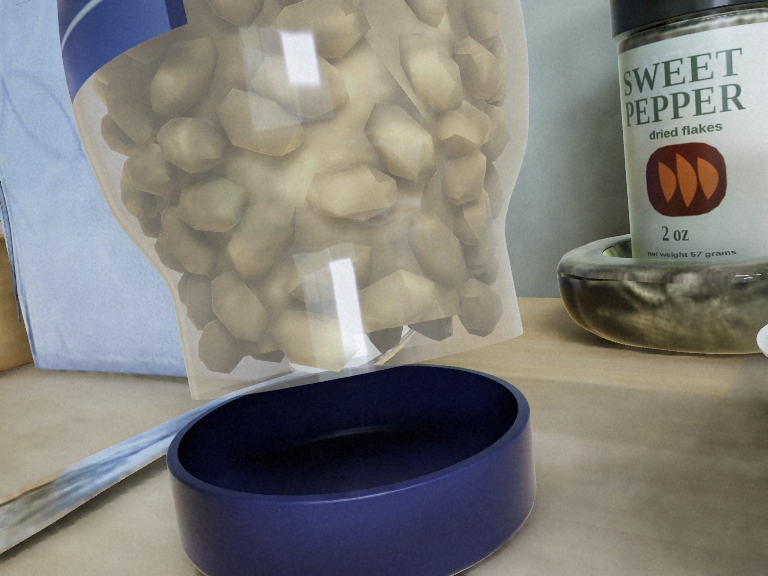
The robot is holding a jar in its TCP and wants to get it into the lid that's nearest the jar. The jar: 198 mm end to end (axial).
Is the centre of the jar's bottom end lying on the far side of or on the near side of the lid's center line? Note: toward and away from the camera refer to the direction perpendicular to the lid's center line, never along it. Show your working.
Bottom at [359, 366], lid at [349, 416]
Gap along the axis ≈ 8.9 mm
Pushed straight in, it lands at [365, 411]
Its miss has a component of 2.3 px to the far side
Scale that way ≈ 1.83 px/mm
Offset = 2.3 / 1.83 = 1.3 mm
So: far side
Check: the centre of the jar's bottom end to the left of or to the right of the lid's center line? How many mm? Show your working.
Bottom at [359, 366], lid at [349, 416]
Gap along the axis ≈ 8.9 mm
Pushed straight in, it lands at [365, 411]
Its miss has a component of 16.5 px right
Scale that way ≈ 5.36 px/mm
Offset = 16.5 / 5.36 = 3.1 mm
So: right, 3.1 mm
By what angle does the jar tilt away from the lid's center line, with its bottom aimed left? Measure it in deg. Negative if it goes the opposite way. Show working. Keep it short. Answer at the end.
Bottom at [359, 366]
50 mm back along its center line: [309, 107]
If it were straight, that would be at [324, 90]
The difference has a component of 16.4 px left
At about 5.51 px/mm, that's 16.4 / 5.51 = 3.0 mm
Its back end leans asin(3.0 / 50) = 3° that way, so its bottom points right
So: -3
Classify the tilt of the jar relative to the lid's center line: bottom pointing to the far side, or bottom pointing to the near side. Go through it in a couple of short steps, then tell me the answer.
If it were straight, the jar would be seen about 74° from end-on
It's seen about 88° from end-on
Its back end leans 88 - 74 = 14° to the far side, so its bottom points to the near side
So: near side
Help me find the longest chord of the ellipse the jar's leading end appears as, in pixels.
338 px
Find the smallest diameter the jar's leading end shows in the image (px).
12 px
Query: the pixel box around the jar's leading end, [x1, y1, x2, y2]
[192, 334, 523, 401]
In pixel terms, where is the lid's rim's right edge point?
[514, 393]
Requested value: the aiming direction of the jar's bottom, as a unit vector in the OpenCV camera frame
[0.19, 0.98, -0.07]
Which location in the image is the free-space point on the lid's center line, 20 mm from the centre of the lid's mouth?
[335, 311]
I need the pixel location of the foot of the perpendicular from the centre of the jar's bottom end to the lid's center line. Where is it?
[343, 370]
